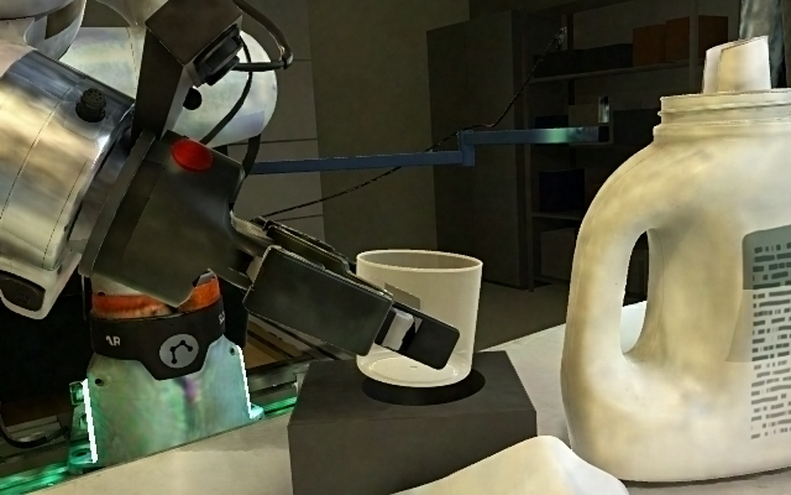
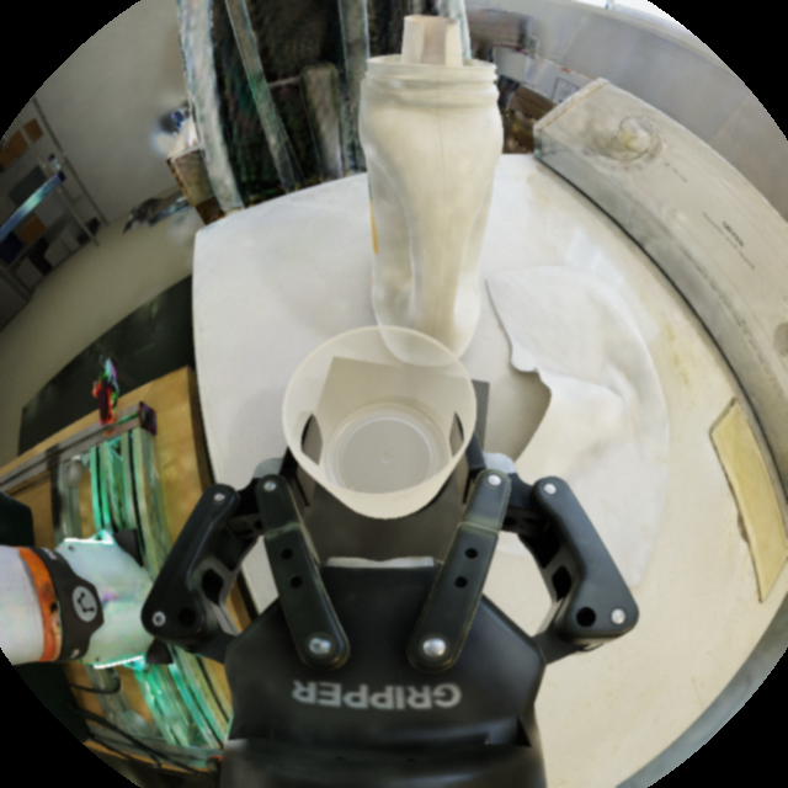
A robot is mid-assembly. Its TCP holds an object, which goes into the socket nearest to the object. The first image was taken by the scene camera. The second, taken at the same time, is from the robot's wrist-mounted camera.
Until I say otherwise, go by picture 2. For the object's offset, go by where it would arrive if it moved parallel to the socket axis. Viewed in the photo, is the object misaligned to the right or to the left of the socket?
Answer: Left
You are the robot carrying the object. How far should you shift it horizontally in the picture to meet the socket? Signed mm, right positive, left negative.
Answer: +3.2 mm
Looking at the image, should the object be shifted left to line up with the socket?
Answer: No
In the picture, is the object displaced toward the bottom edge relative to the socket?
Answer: Yes
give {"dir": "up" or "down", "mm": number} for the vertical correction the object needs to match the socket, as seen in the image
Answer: {"dir": "up", "mm": 4.2}
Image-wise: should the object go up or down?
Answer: Up
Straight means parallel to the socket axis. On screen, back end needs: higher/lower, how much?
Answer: Lower, 6.4°
